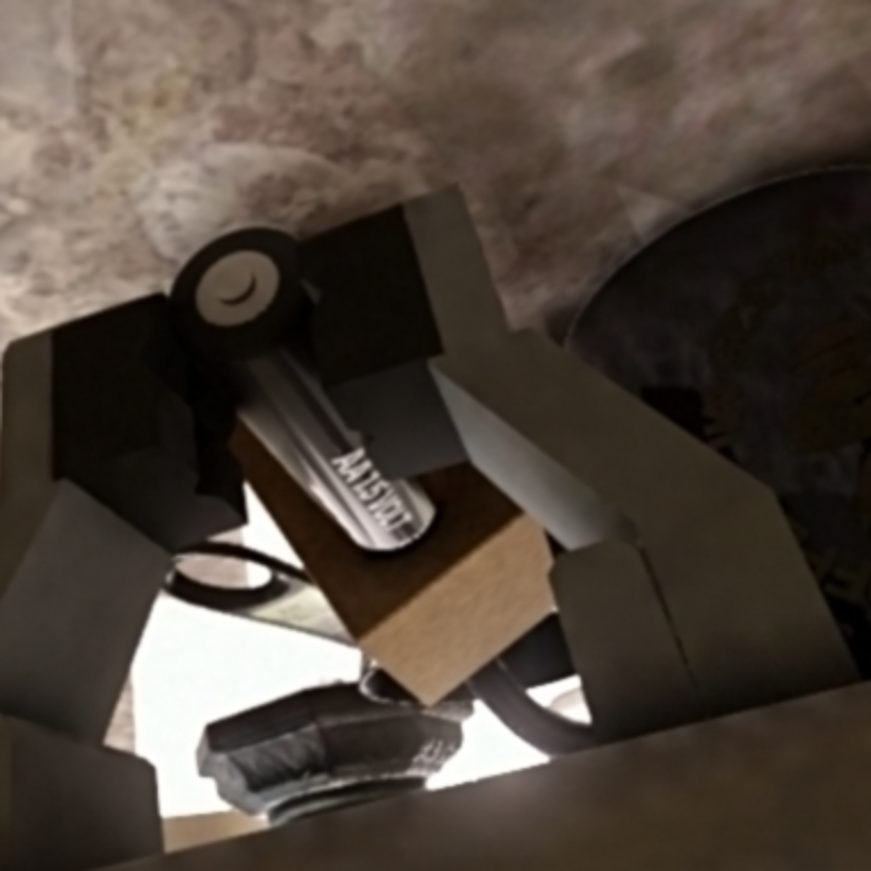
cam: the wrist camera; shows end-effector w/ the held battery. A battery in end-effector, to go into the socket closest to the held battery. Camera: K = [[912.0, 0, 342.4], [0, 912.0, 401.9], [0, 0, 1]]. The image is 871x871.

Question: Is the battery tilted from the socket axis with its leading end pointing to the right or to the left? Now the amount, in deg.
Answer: Right, 1°

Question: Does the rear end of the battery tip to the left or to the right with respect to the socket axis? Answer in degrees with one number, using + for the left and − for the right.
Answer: +1

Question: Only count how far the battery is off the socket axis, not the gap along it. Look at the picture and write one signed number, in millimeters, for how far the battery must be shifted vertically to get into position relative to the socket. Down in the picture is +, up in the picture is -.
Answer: -1.4 mm

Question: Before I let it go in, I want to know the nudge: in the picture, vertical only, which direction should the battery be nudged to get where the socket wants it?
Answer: Up

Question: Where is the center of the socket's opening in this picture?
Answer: [382, 496]

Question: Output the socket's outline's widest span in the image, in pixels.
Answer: 131 px

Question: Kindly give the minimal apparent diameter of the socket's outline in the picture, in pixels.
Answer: 117 px

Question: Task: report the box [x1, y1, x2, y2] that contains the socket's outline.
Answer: [321, 437, 447, 560]

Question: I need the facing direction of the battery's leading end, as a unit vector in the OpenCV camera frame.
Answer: [0.30, 0.46, 0.84]

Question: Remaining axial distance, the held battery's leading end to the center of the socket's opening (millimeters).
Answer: 2.3 mm

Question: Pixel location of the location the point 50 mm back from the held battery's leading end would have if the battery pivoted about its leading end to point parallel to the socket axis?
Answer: [239, 282]

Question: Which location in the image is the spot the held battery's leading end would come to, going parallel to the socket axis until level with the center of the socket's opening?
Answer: [391, 505]

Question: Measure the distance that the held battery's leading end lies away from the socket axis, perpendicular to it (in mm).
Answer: 1.8 mm
